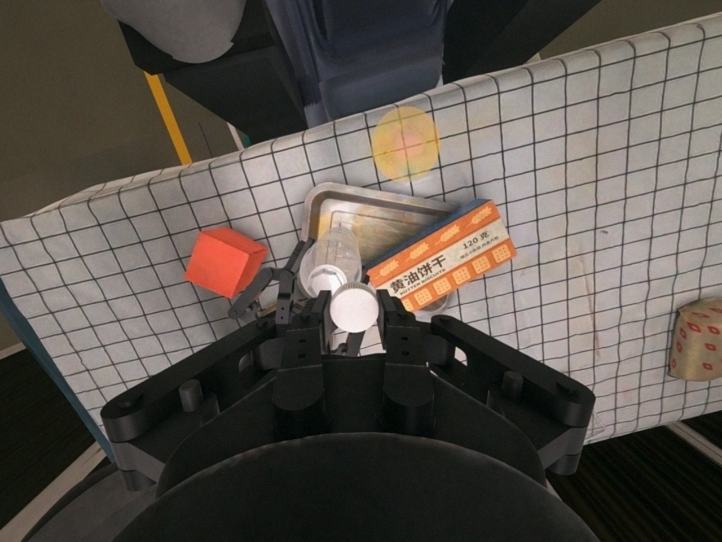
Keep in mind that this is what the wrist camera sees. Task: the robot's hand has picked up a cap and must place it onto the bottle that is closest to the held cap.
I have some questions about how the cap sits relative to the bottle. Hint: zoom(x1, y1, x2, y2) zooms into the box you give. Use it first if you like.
zoom(300, 240, 440, 380)
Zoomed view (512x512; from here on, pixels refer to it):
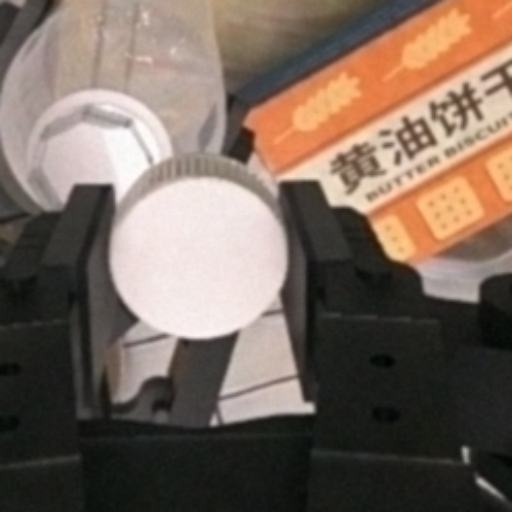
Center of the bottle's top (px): (89, 176)
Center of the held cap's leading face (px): (198, 231)
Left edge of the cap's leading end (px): (114, 220)
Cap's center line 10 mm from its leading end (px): (199, 255)
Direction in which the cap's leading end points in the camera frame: [-0.03, -0.26, 0.96]
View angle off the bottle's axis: 20°
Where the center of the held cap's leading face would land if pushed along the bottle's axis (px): (197, 189)
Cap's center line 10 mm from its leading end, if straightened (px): (199, 254)
